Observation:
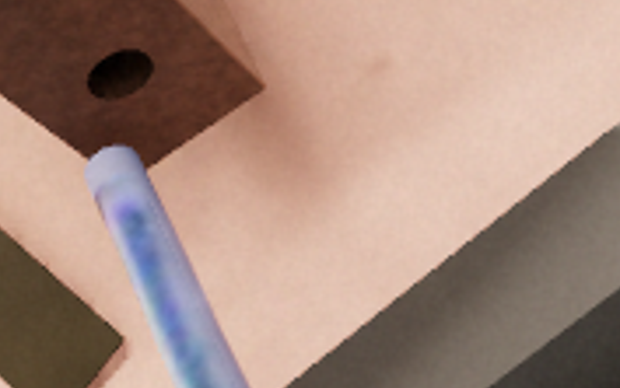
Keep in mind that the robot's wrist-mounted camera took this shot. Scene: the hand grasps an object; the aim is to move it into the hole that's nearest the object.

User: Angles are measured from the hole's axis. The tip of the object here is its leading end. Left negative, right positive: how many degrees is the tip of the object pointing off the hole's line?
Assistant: -3°

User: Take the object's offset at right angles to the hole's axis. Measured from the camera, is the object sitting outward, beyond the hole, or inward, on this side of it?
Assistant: Outward

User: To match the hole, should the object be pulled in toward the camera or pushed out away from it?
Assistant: Pulled in

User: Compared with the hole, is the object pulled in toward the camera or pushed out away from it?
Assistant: Pushed out

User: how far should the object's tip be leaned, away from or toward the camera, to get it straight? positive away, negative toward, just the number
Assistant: -11°

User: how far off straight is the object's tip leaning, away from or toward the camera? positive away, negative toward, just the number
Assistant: +11°

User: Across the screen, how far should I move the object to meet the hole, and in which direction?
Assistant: 5.3 mm to the right

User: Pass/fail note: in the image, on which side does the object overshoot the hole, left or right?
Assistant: Left

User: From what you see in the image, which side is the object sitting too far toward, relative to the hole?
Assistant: The left
